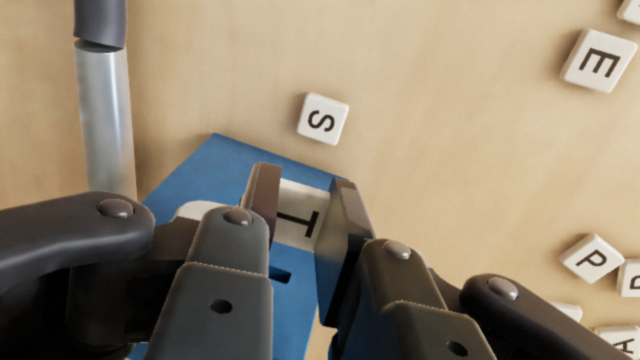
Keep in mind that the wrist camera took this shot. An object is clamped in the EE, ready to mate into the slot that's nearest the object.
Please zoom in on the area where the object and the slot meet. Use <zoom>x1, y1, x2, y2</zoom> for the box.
<zoom>160, 140, 380, 360</zoom>
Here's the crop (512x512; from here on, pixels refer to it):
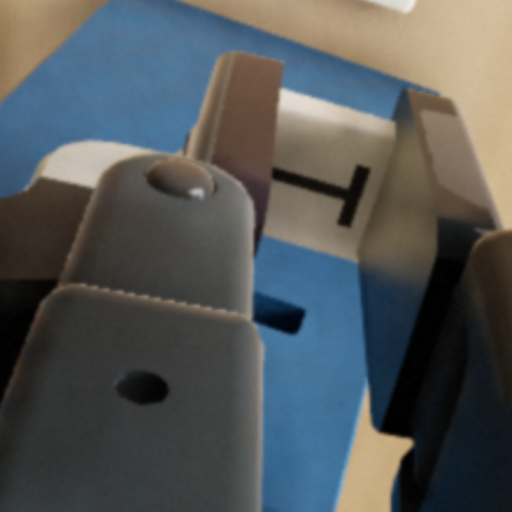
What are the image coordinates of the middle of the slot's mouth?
(230, 297)
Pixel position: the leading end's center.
(297, 237)
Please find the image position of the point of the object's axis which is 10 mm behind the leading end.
(317, 173)
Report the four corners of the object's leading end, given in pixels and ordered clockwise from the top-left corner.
(228, 206), (371, 248), (367, 269), (221, 226)
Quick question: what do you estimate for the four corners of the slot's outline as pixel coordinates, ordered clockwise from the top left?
(167, 259), (306, 309), (296, 337), (152, 285)
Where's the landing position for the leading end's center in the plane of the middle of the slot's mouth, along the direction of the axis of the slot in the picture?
(267, 330)
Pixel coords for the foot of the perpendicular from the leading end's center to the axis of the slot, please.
(258, 205)
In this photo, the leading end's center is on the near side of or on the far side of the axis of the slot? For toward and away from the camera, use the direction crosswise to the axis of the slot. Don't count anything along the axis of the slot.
Near side
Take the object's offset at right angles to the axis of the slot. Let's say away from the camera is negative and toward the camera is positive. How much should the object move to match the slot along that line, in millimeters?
-3.9 mm
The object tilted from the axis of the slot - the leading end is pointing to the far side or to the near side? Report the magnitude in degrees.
0 deg
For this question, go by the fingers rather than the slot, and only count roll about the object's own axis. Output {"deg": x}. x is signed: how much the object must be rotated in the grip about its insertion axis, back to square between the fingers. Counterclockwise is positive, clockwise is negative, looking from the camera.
{"deg": 6}
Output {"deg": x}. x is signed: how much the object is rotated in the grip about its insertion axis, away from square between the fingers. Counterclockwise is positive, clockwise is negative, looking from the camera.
{"deg": -6}
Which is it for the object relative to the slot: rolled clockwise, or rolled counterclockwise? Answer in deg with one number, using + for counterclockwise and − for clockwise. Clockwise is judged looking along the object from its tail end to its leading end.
5
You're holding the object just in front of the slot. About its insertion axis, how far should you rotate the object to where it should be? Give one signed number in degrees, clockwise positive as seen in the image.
+5°
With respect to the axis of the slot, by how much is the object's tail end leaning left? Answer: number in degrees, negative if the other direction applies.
1
